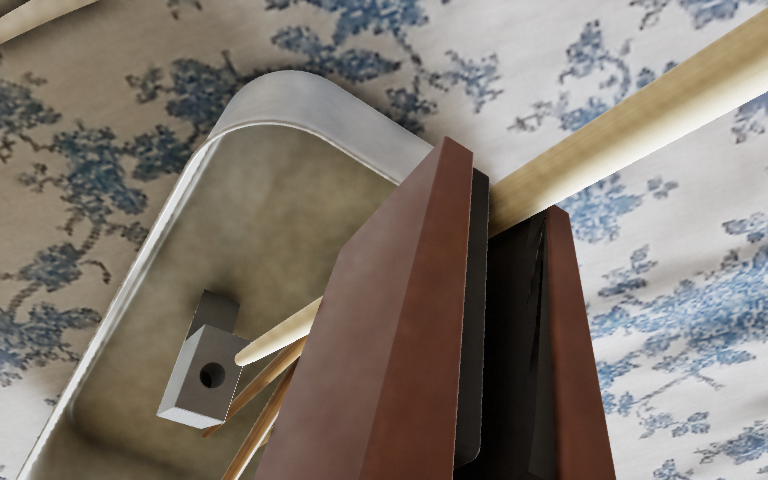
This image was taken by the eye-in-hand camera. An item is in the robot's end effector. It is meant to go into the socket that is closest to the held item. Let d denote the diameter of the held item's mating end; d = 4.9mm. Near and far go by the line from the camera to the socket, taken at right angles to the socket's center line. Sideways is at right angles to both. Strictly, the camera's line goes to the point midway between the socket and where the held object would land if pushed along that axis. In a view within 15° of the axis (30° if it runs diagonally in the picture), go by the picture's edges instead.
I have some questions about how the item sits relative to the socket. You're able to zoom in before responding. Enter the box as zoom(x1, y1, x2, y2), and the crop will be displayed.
zoom(170, 320, 280, 430)
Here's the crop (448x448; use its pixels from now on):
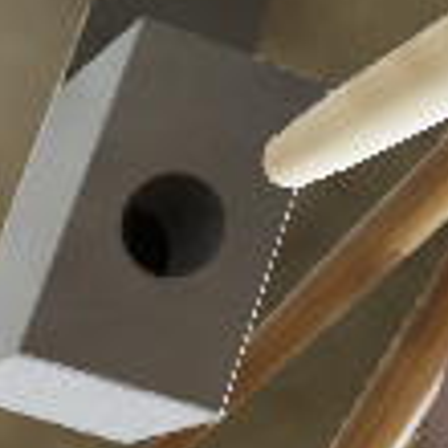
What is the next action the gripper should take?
Shift the item 3.2 mm toward the viewer. Then push it straight in.
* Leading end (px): (286, 162)
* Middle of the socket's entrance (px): (174, 224)
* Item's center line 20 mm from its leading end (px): (371, 112)
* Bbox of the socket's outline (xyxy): [121, 172, 225, 277]
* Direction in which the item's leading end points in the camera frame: [-0.47, 0.33, 0.82]
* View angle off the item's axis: 17°
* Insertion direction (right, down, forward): [-0.49, 0.32, 0.81]
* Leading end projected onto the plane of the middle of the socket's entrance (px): (210, 204)
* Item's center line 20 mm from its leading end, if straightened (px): (376, 112)
